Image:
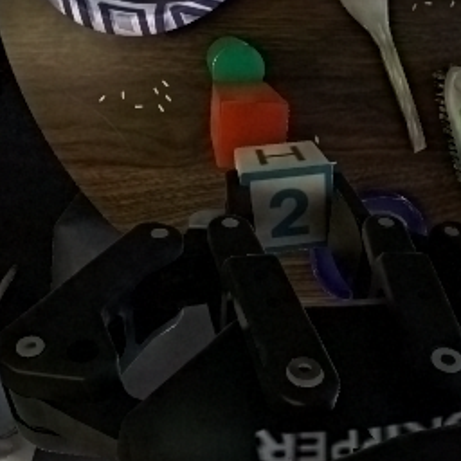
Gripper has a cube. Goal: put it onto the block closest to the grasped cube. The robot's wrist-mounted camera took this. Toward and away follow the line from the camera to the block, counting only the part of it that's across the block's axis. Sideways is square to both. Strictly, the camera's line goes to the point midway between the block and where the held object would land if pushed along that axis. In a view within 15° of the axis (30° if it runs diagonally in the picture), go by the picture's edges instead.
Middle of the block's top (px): (253, 136)
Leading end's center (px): (275, 180)
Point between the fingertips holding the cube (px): (282, 195)
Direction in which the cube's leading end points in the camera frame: [-0.02, -0.28, 0.96]
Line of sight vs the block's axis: 17°
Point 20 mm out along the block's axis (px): (260, 149)
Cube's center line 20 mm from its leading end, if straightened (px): (286, 201)
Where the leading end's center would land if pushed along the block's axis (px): (266, 163)

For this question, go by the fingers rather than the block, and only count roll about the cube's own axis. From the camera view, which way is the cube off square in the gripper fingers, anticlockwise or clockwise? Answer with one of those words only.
anticlockwise

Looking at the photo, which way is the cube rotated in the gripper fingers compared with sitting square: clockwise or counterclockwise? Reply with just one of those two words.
counterclockwise

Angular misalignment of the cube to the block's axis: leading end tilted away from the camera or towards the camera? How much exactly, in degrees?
2° away

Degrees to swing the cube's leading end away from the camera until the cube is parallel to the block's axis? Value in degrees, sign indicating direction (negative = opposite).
-2

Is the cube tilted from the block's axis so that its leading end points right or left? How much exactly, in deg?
1° right

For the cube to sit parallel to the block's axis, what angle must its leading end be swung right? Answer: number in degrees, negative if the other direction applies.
-1

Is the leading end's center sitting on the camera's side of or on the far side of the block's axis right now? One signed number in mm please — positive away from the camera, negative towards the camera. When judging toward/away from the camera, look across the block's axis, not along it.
13.7

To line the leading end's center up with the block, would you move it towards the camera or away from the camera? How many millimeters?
13.7 mm towards

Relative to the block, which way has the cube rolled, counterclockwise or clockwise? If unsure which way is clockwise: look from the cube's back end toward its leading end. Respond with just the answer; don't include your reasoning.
Counterclockwise

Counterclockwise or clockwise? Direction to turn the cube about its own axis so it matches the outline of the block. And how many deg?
8° clockwise
